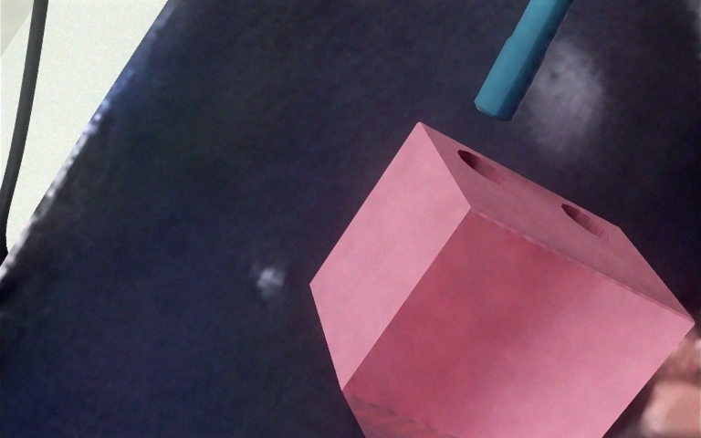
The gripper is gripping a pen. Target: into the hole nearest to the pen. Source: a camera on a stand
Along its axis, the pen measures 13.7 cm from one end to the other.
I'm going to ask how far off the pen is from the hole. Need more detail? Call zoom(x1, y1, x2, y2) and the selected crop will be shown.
zoom(310, 0, 610, 300)
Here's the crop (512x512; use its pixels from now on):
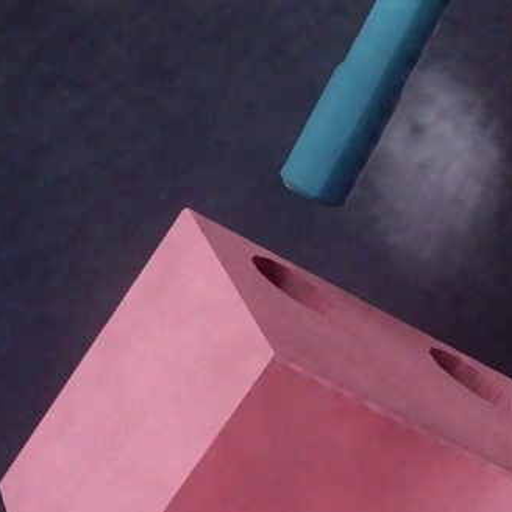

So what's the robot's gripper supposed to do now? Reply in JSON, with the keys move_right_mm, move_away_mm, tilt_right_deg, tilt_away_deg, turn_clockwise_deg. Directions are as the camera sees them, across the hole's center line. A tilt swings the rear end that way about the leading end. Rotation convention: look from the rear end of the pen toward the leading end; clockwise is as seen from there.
{"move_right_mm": 6.0, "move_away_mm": -7.6, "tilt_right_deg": 7, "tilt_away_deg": -7, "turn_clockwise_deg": 0}

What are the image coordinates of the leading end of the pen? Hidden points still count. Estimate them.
(308, 197)

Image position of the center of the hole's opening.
(294, 285)

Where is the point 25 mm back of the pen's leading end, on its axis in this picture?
(388, 48)

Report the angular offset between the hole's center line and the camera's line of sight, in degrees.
77°

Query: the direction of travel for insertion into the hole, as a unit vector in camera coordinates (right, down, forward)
[-0.53, 0.79, 0.32]

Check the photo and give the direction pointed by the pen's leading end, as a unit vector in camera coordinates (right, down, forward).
[-0.45, 0.87, 0.19]

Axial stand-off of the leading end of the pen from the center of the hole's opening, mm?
11 mm

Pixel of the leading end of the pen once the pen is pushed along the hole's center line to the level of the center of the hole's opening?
(268, 254)

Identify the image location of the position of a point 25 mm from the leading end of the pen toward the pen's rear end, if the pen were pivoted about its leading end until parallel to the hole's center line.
(404, 59)
